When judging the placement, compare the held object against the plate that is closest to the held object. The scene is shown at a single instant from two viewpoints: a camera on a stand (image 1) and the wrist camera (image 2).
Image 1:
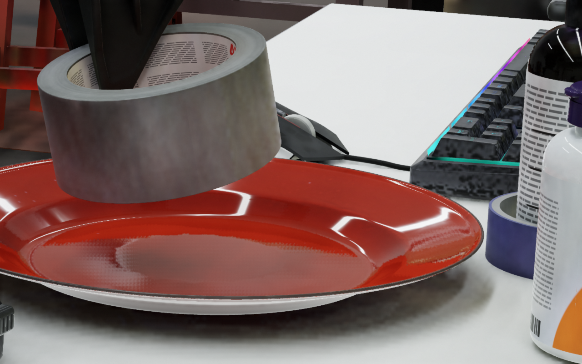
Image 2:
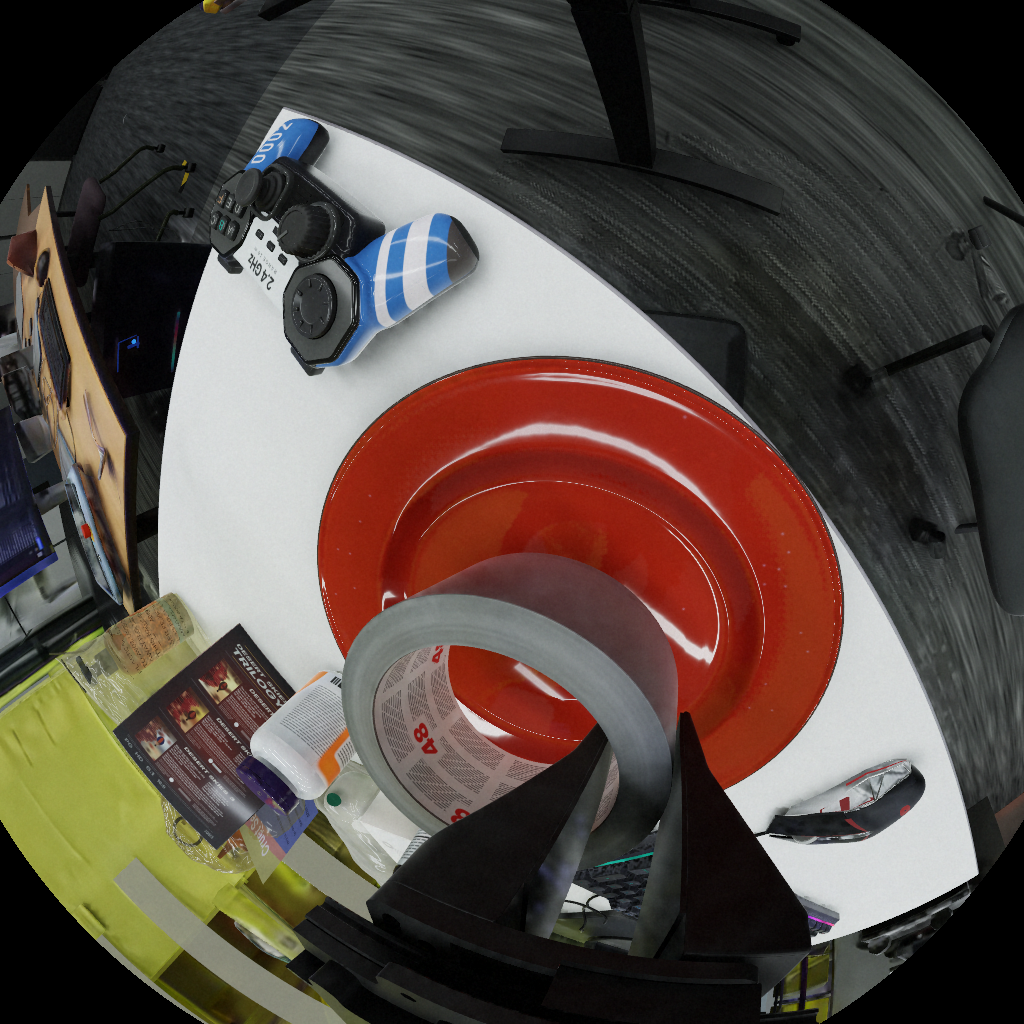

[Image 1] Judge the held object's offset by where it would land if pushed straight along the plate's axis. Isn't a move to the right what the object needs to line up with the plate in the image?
Yes
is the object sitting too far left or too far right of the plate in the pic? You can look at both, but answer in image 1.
too far left
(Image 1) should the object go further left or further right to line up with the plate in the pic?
further right
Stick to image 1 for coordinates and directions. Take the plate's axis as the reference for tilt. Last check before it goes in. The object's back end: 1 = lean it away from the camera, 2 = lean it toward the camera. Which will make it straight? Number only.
1
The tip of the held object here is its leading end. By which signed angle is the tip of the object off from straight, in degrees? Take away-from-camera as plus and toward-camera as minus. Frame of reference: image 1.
+8°
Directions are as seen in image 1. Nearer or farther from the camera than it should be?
nearer
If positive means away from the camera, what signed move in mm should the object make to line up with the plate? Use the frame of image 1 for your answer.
+2.8 mm
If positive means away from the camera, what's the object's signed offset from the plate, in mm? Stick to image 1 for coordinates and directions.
-2.8 mm
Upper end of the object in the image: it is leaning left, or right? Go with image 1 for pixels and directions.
left
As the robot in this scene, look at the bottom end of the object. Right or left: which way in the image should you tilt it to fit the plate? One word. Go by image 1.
left
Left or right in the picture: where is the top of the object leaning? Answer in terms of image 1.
Left
